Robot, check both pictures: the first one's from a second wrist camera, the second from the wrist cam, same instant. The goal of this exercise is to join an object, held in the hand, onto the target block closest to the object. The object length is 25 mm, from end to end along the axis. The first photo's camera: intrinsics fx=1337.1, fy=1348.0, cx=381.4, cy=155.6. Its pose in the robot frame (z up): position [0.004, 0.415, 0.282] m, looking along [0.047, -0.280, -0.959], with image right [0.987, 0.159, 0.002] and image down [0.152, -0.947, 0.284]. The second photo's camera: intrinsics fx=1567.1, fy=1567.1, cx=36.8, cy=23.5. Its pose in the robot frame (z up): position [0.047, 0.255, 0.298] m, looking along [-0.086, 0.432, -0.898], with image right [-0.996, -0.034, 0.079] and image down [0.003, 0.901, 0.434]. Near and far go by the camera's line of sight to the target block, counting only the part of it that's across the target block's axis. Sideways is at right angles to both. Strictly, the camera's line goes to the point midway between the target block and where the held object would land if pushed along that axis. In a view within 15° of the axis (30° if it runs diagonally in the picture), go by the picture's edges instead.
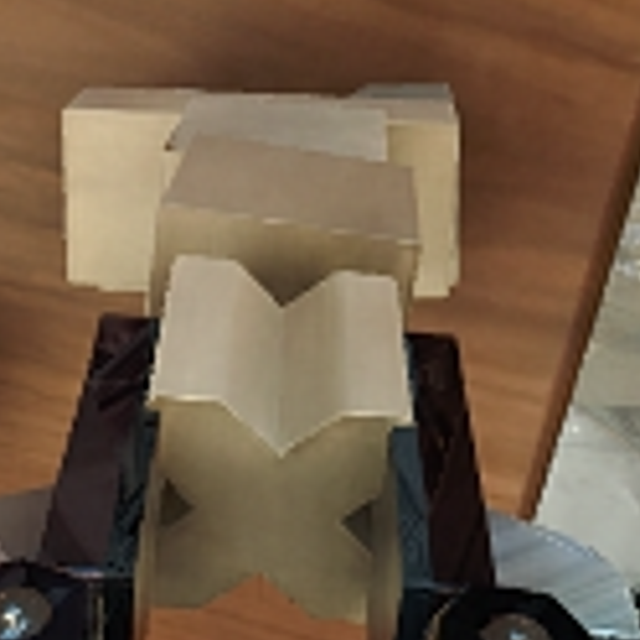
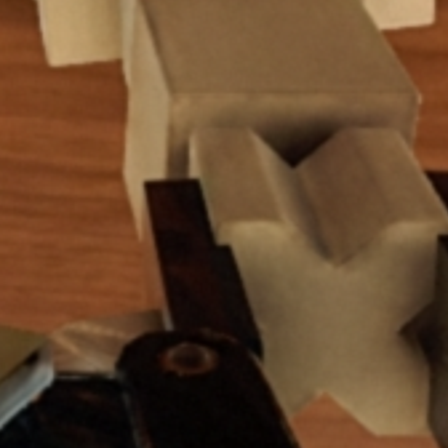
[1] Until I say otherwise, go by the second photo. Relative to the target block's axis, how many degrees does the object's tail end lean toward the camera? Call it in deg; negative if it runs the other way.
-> 9
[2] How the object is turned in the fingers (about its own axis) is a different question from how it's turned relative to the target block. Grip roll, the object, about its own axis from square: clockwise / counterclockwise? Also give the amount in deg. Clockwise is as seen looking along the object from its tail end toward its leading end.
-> Clockwise, 2 degrees
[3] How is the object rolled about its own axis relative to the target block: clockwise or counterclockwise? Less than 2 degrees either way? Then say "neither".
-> neither
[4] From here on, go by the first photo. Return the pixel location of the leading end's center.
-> (274, 360)
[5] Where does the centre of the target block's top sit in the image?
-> (272, 344)
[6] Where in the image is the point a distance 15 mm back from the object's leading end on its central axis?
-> (270, 447)
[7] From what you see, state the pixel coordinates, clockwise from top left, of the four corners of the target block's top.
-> (156, 202), (424, 243), (382, 478), (127, 442)
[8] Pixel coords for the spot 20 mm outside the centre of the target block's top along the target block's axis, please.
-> (257, 432)
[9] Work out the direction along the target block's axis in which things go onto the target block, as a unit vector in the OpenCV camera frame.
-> [0.00, -0.28, 0.96]
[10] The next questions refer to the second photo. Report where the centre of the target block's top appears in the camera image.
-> (285, 203)
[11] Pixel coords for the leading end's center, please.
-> (289, 223)
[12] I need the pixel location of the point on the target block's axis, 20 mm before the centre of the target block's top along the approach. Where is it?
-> (327, 305)
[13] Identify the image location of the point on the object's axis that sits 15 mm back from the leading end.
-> (312, 284)
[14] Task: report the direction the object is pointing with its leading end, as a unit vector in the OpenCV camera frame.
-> [-0.01, -0.30, 0.95]
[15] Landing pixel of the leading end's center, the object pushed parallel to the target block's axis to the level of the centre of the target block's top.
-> (281, 204)
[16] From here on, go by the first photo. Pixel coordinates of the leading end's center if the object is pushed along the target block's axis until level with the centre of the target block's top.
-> (277, 344)
